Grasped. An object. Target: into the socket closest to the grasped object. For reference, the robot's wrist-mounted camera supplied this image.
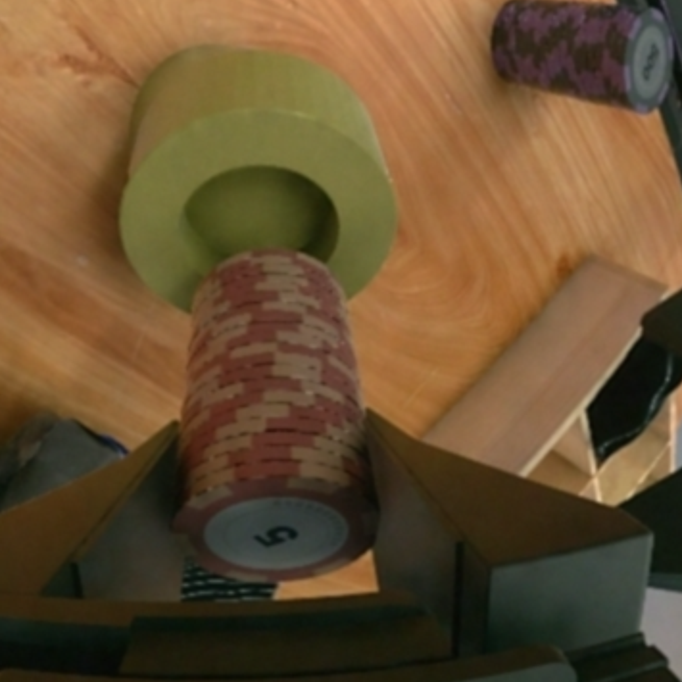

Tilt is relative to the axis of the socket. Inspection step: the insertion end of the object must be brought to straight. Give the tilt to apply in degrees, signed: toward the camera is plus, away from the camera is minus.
6°

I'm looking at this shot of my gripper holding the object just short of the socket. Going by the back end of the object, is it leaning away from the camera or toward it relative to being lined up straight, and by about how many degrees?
Toward the camera, 6°

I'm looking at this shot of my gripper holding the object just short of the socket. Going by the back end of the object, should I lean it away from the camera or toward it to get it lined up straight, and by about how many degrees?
Away from the camera, 6°

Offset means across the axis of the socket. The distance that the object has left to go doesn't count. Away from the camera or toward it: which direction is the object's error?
Away from the camera.

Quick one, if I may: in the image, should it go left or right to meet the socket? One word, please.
left

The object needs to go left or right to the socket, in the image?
Left

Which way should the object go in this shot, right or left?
It should go left.
